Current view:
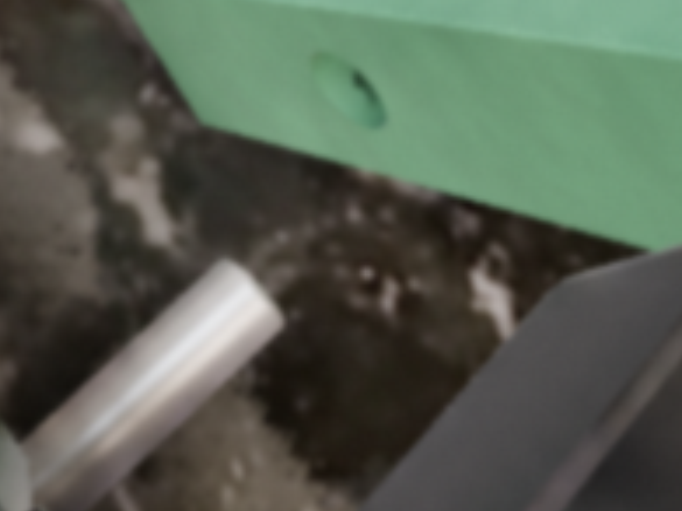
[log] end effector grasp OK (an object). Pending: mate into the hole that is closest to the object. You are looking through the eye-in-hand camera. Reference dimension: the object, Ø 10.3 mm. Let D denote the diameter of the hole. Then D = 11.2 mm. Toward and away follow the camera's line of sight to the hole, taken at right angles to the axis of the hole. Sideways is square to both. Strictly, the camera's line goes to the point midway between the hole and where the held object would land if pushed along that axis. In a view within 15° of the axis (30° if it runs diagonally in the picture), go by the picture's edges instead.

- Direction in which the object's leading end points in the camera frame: [0.75, -0.66, 0.12]
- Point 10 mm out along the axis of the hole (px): (287, 147)

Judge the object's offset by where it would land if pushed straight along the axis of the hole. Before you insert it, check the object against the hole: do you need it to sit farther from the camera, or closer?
Closer

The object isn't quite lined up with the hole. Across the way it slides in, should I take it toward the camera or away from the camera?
toward
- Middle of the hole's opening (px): (347, 90)
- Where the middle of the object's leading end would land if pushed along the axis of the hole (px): (380, 169)
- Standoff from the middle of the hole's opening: 21.0 mm

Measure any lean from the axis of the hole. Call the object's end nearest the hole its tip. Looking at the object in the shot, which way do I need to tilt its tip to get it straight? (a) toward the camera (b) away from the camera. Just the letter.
b

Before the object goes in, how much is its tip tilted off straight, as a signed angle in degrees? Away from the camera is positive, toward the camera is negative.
-8°
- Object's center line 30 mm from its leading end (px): (62, 468)
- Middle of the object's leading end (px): (257, 288)
